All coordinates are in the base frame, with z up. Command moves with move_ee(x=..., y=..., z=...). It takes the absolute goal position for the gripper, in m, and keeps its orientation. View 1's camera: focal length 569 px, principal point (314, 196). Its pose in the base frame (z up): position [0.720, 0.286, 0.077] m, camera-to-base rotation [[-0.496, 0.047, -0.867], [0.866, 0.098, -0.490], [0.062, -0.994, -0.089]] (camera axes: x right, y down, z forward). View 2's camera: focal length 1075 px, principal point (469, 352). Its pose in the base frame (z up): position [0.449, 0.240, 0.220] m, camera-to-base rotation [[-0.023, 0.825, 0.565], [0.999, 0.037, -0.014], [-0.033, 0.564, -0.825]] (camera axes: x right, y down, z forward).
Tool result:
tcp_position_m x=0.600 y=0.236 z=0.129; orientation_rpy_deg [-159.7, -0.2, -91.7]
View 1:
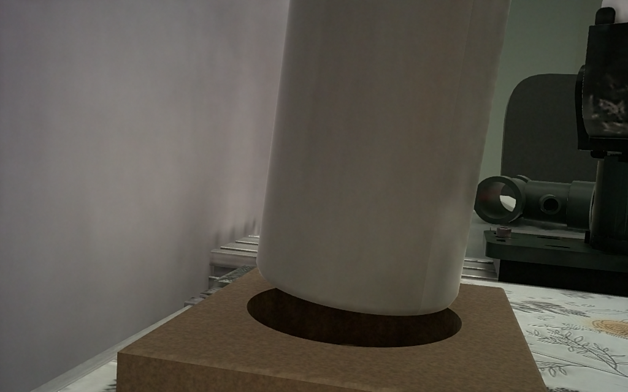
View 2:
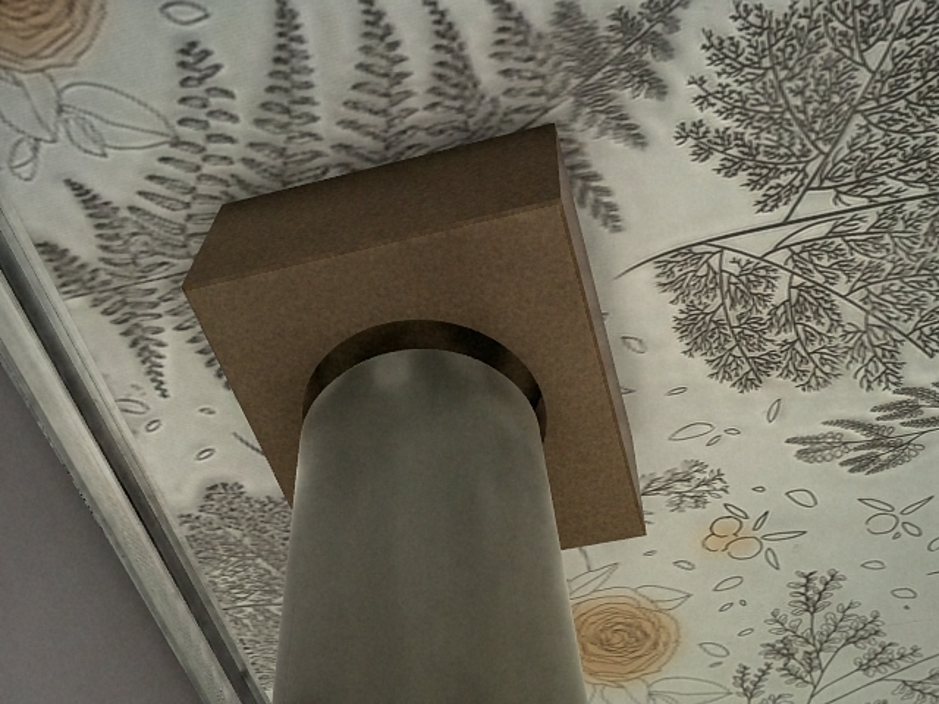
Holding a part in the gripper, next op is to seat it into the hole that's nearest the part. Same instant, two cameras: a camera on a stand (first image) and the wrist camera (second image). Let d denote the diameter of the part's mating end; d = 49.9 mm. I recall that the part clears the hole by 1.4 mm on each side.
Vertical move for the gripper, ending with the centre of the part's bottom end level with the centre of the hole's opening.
move_ee(x=0.600, y=0.236, z=0.122)
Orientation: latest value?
[-159.7, -0.2, -91.7]
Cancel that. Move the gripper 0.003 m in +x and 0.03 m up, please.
move_ee(x=0.603, y=0.236, z=0.159)
